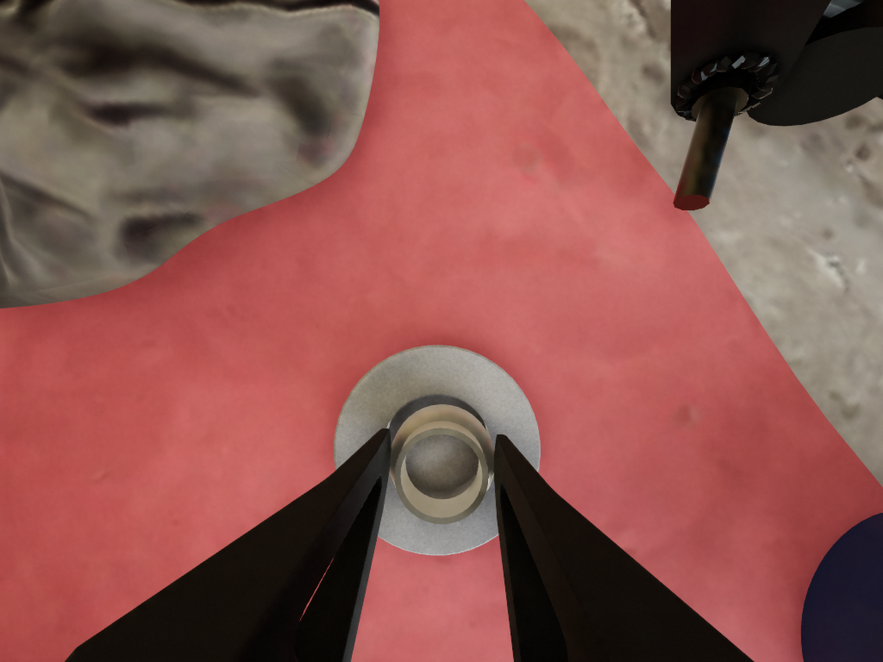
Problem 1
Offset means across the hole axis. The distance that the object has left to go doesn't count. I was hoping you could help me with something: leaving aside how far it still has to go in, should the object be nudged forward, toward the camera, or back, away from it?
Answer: forward
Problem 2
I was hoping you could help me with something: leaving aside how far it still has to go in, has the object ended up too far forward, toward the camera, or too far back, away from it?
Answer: back
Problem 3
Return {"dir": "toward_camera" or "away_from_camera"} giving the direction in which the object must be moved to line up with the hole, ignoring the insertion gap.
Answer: {"dir": "toward_camera"}
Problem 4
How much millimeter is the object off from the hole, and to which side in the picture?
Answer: 2.2 mm to the right
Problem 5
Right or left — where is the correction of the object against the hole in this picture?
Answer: Left
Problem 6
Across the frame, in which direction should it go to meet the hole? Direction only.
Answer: left
